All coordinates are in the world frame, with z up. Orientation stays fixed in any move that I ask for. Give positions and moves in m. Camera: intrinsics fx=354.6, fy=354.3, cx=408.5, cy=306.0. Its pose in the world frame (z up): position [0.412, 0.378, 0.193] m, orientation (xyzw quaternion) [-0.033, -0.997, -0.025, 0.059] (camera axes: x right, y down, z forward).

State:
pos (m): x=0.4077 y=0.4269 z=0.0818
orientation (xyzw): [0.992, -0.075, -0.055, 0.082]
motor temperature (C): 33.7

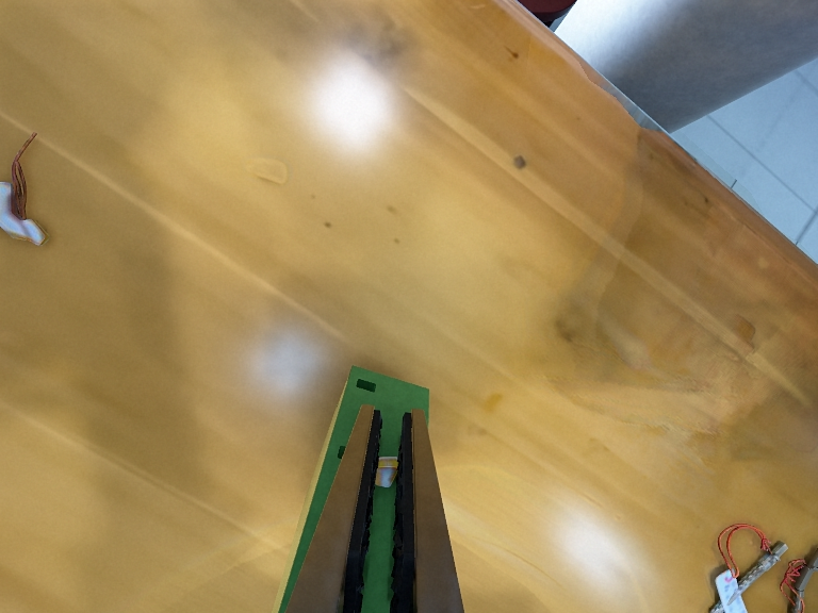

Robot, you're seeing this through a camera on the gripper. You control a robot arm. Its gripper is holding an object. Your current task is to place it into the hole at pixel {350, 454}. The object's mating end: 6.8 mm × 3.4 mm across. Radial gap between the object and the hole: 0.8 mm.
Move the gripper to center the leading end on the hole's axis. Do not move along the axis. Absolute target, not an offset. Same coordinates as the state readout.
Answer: x=0.4177 y=0.4178 z=0.0745
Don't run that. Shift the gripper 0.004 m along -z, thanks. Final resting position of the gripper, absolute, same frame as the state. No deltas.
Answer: x=0.4077 y=0.4269 z=0.0778
